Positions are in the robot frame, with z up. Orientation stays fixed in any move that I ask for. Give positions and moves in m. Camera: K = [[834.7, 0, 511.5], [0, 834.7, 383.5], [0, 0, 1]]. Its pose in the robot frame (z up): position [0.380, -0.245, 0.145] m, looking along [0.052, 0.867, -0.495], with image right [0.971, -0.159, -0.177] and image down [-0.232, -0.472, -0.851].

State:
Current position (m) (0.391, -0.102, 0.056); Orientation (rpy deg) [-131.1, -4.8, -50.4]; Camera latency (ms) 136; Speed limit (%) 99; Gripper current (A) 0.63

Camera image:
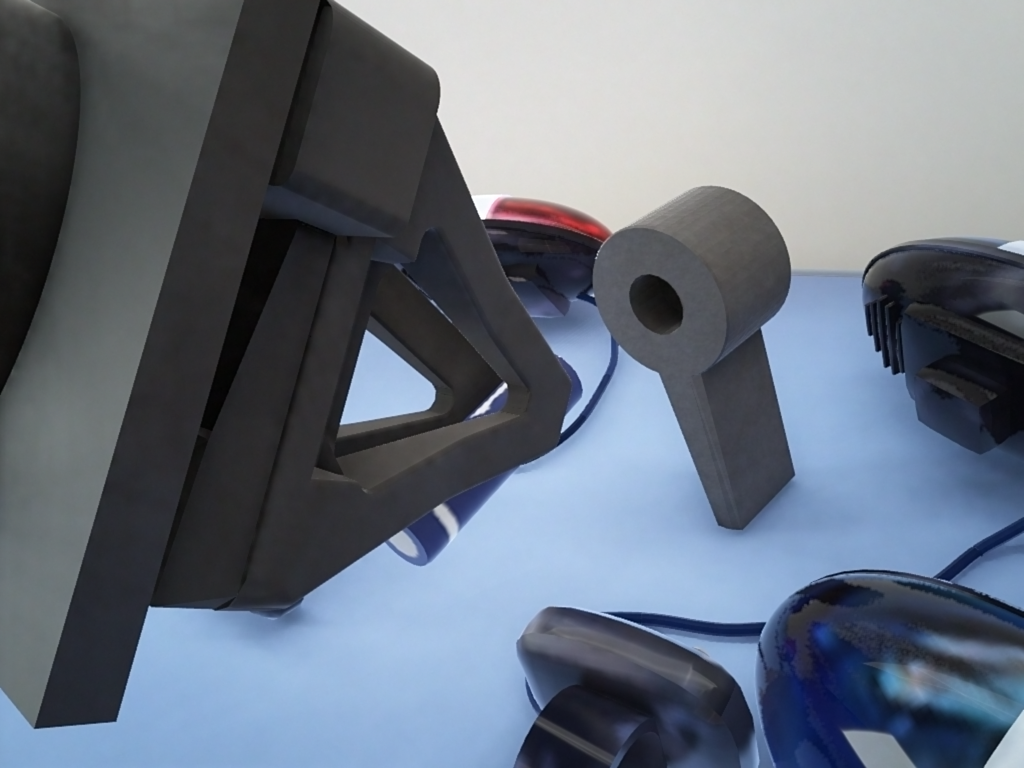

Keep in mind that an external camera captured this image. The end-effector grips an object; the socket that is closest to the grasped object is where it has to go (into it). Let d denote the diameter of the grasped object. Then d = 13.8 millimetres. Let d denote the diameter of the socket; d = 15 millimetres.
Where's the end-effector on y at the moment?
-0.102
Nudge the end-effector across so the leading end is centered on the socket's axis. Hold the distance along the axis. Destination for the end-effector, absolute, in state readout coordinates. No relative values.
(0.392, -0.103, 0.058)
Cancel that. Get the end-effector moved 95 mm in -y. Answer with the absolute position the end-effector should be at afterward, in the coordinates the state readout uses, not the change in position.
(0.391, -0.197, 0.056)
